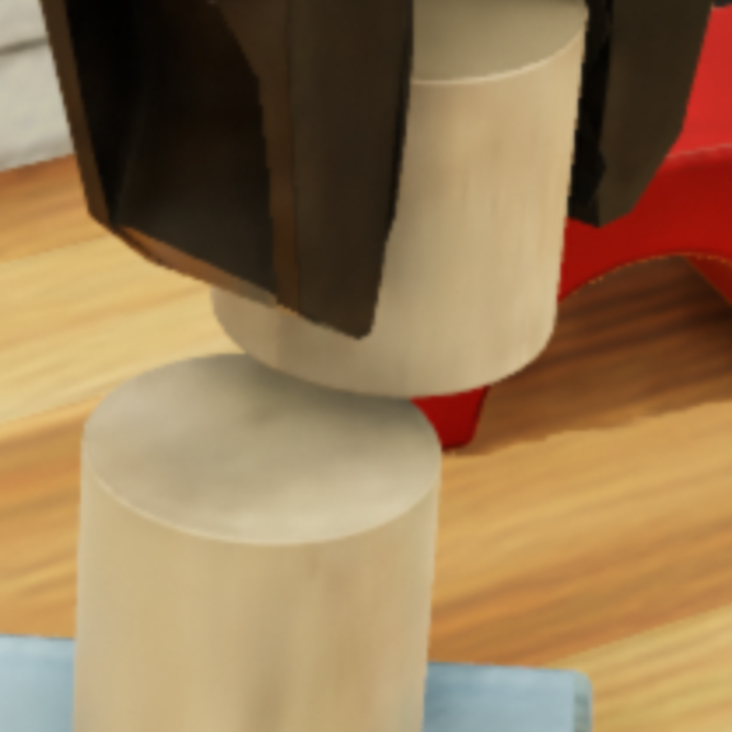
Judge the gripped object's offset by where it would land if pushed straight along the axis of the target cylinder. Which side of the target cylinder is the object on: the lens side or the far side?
the far side
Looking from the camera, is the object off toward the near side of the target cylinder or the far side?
Far side
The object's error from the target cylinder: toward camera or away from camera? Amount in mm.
Away from camera, 18 mm.
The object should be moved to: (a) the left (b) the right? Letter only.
a
